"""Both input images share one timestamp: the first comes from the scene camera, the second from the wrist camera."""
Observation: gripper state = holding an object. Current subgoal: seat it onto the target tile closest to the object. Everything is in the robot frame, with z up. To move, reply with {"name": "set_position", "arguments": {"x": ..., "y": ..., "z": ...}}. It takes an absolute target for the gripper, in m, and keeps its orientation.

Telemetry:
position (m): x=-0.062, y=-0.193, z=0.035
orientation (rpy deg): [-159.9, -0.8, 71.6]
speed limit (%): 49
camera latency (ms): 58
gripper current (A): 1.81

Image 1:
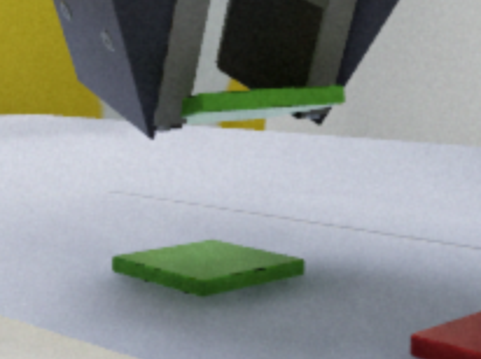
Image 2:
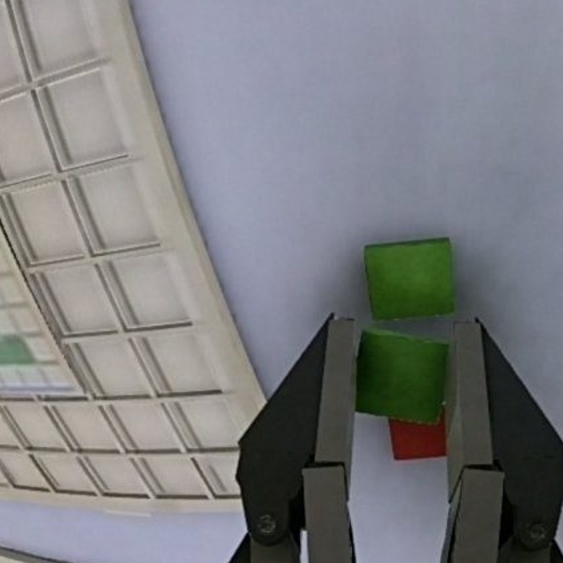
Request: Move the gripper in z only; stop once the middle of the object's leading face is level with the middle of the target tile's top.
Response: {"name": "set_position", "arguments": {"x": -0.062, "y": -0.193, "z": 0.008}}

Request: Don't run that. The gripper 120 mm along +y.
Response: {"name": "set_position", "arguments": {"x": -0.062, "y": -0.073, "z": 0.035}}
